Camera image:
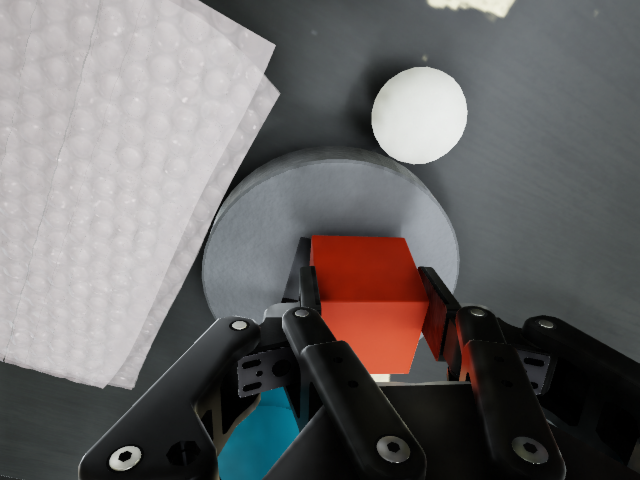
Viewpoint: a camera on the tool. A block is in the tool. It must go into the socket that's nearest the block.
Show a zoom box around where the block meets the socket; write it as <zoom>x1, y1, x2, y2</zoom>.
<zoom>240, 130, 490, 380</zoom>
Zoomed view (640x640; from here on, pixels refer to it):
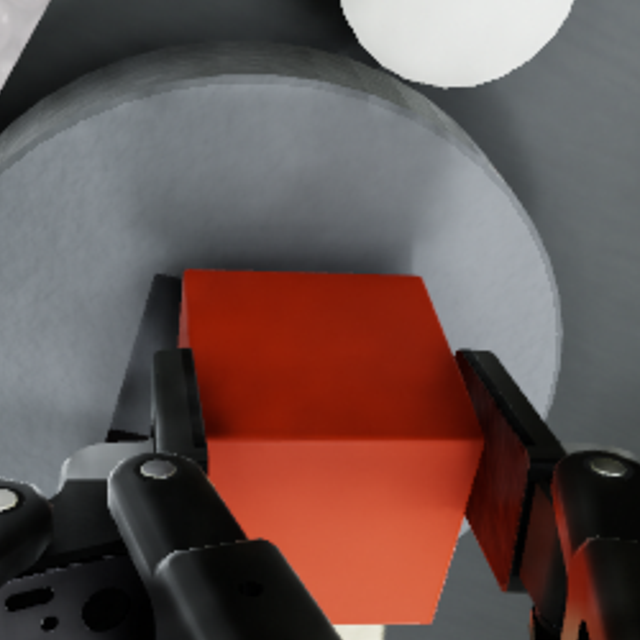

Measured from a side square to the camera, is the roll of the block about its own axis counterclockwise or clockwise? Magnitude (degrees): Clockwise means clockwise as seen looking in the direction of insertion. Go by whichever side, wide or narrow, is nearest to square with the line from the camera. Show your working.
Across its leading end, its midline runs from (176, 361) to (401, 365)
Square to the camera, that would run from (178, 384) to (402, 342)
So it's rolled about 15° clockwise
Answer: 15° clockwise

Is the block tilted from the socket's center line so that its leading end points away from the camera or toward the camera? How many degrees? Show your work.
If it were straight, the block would be seen about 35° from end-on
It's seen about 40° from end-on
Its back end leans 40 - 35 = 5° away from the camera, so its leading end points toward the camera
Answer: 5° toward

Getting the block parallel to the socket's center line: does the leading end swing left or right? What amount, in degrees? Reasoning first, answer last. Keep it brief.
Leading end at (290, 363)
30 mm back along its center line: (312, 477)
If it were straight, that would be at (313, 464)
The difference has a component of 2.8 px left
At about 5.94 px/mm, that's 2.8 / 5.94 = 0.5 mm
Its back end leans asin(0.5 / 30) = 1° that way, so its leading end points right
Answer: 1° left

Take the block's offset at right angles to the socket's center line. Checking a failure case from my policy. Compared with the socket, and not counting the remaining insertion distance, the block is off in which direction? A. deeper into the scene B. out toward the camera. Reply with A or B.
B

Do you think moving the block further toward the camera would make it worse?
Yes

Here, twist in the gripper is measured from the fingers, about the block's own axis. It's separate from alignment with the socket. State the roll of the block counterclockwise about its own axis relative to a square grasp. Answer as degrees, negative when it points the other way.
-1

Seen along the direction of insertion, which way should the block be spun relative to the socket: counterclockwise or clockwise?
It should be spun clockwise.

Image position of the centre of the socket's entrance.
(236, 393)

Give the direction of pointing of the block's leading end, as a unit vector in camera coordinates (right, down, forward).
[-0.06, -0.57, 0.82]

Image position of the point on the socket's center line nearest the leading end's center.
(238, 406)

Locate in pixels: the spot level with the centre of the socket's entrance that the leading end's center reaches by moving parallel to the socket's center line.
(287, 350)
